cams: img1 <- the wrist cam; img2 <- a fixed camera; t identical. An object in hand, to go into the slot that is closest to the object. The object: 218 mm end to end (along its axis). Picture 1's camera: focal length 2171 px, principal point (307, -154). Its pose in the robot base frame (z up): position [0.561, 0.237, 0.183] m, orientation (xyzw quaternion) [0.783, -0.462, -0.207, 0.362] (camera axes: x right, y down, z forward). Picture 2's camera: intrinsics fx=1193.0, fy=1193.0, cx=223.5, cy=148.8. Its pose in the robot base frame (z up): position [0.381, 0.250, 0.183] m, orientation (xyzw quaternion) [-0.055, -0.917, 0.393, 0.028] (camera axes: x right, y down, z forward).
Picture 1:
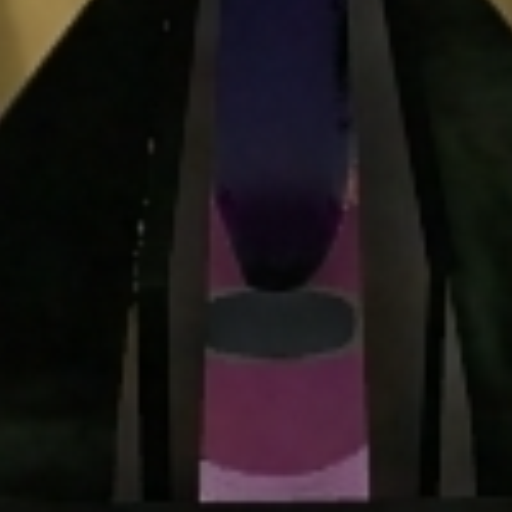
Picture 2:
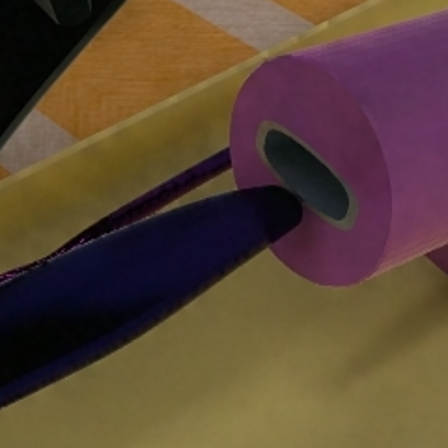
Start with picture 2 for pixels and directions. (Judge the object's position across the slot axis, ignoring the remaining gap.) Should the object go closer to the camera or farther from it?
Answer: Closer

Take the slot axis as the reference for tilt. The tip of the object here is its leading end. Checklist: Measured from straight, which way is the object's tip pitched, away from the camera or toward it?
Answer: The tip is pitched 8.3° toward the camera.

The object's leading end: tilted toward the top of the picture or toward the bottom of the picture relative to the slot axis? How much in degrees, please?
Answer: up, 4.8 deg

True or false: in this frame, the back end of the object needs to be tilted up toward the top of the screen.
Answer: True
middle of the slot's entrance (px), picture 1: (276, 323)
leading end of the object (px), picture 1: (276, 284)
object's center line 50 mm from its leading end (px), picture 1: (274, 67)
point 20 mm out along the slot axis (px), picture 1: (270, 273)
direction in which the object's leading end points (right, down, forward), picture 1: [-0.01, 0.61, 0.79]
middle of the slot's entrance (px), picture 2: (305, 174)
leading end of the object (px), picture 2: (296, 198)
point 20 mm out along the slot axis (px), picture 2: (202, 211)
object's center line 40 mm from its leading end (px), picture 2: (73, 308)
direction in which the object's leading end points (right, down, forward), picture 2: [0.81, -0.36, 0.46]
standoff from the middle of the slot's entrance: 0 mm
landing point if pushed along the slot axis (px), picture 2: (298, 198)
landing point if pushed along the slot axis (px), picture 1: (276, 285)
